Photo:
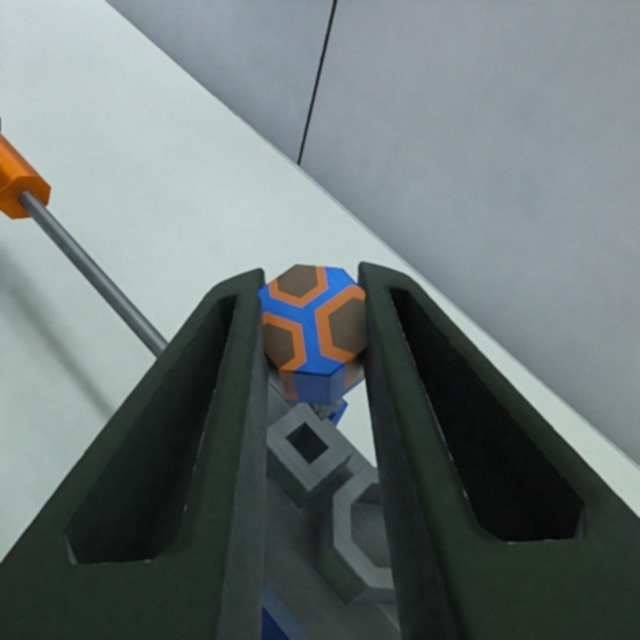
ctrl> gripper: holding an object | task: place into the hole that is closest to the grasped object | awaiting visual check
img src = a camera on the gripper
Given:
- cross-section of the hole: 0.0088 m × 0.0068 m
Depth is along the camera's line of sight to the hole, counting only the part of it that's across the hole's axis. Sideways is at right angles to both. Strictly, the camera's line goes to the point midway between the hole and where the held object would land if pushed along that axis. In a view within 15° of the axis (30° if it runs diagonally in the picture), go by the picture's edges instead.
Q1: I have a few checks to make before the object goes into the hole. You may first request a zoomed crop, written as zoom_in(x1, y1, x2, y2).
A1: zoom_in(230, 260, 470, 500)
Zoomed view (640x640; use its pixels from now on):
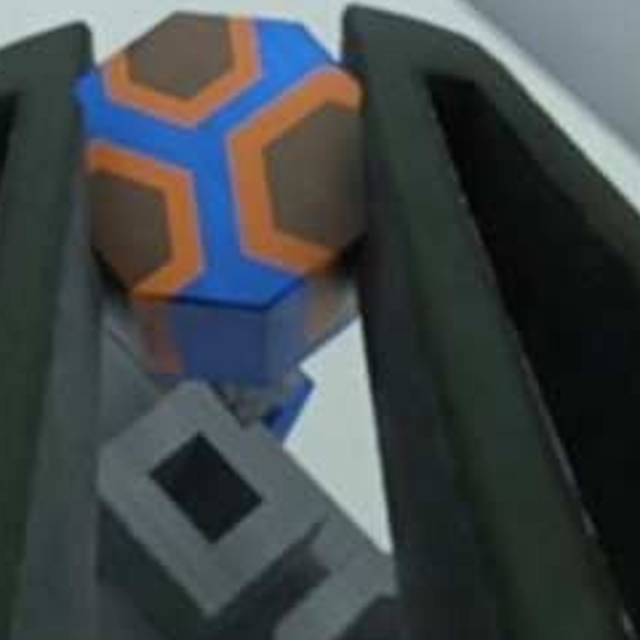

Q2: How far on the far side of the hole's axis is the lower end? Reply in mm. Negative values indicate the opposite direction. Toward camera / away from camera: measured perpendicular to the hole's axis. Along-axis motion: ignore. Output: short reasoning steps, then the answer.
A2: Lower end at (242, 368), hole at (206, 487)
Gap along the axis ≈ 22.1 mm
Pushed straight in, it lands at (187, 488)
Its miss has a component of 8.8 px toward the camera
Scale that way ≈ 10.3 px/mm
Offset = 8.8 / 10.3 = 0.9 mm
Answer: -0.9

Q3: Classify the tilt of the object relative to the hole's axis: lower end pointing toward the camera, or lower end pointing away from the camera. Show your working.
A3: Lower end at (242, 368)
30 mm back along its center line: (227, 234)
If it were straight, that would be at (350, 131)
The difference has a component of 125.5 px toward the camera
At about 13.1 px/mm, that's 125.5 / 13.1 = 9.6 mm
Its rear end leans asin(9.6 / 30) = 19° that way, so its lower end points away from the camera
Answer: away

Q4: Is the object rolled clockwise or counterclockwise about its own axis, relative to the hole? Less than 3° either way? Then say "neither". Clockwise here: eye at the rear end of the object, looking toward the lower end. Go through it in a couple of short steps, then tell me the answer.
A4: Across its lower end, its midline runs from (211, 392) to (272, 344)
Matched to the hole, that would run from (213, 394) to (270, 342)
So it's rolled about 5° clockwise
Answer: clockwise

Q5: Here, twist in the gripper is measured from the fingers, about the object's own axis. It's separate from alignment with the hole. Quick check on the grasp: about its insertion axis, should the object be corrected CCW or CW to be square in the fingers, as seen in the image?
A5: CW

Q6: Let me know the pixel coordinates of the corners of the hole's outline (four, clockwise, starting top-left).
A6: (145, 473), (200, 430), (266, 501), (212, 547)

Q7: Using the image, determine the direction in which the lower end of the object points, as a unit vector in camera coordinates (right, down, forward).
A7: [0.03, 0.39, 0.92]
